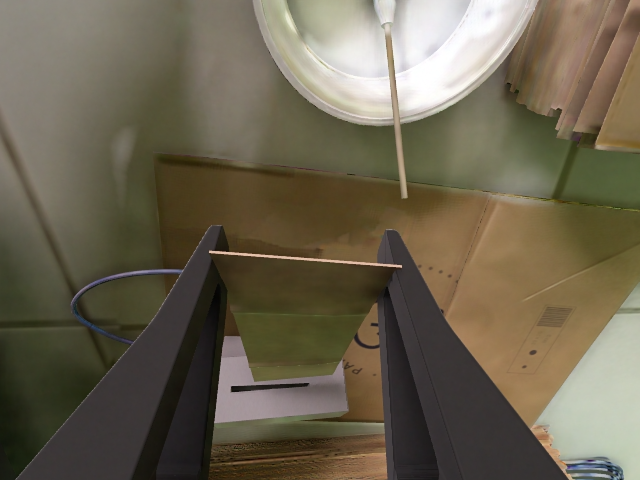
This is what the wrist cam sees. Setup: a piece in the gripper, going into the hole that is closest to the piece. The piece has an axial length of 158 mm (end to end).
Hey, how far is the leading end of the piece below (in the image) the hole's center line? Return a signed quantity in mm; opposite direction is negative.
-2.0

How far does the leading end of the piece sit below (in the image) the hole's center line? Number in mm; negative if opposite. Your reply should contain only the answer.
-2.0

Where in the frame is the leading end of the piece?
[293, 377]

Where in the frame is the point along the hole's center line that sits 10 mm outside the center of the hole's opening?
[271, 383]

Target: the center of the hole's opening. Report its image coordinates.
[270, 386]

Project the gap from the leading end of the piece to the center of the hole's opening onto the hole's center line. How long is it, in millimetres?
Unclear from nearly end-on: about 0 to 28 mm. A side view would settle it.

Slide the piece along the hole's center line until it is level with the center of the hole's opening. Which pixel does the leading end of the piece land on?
[291, 383]

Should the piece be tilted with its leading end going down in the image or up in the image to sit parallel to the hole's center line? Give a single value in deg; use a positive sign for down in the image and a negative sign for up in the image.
1

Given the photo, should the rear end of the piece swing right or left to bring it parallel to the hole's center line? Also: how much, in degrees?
right, 4 degrees

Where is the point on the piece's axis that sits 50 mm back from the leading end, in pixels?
[295, 358]
